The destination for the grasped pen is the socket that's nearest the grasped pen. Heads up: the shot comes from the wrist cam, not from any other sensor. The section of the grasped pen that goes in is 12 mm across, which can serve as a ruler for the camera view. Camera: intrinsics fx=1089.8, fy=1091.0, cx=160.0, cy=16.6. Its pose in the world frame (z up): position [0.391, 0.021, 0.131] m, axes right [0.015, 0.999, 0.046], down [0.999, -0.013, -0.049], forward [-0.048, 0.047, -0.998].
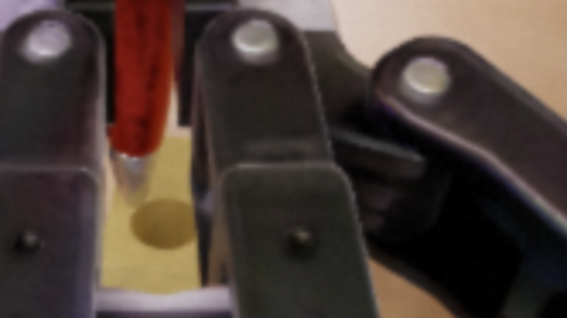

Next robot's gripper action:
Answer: Tilt the grasped pen's rear end 2° away from the camera, pivoting on its leading end. Shift the grasped pen 5.9 mm right and 2.8 mm away from the camera. Then guide it straight in.
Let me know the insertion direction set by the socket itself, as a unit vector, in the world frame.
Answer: [0.82, 0.00, -0.57]
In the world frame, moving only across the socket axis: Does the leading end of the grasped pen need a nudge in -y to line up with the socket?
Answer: No
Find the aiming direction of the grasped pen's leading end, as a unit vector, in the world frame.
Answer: [0.80, -0.01, -0.60]
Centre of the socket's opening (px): [166, 223]
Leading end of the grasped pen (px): [134, 202]
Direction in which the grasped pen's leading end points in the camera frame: [-0.03, 0.83, 0.56]
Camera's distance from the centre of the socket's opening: 20.8 cm
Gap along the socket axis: 7.6 mm
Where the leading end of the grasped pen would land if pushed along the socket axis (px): [134, 233]
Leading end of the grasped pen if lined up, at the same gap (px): [166, 192]
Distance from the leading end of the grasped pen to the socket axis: 6.5 mm
